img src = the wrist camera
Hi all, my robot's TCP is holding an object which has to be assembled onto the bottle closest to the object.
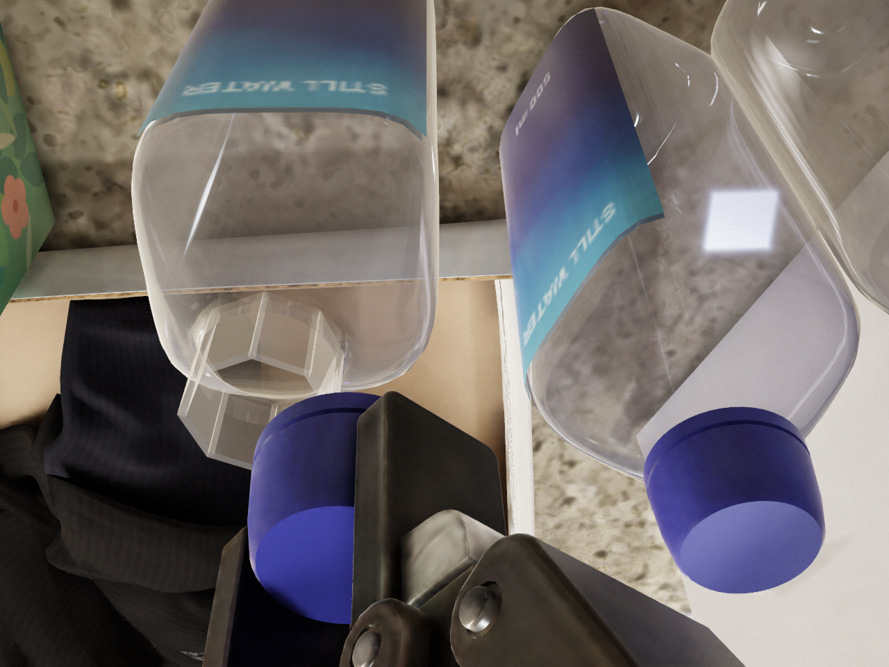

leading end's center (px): (353, 464)
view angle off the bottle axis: 41.3°
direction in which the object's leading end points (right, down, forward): [0.00, -0.59, 0.81]
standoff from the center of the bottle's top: 8 mm
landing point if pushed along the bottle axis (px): (356, 430)

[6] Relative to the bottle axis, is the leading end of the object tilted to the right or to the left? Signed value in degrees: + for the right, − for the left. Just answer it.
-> +0.8
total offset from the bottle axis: 16 mm
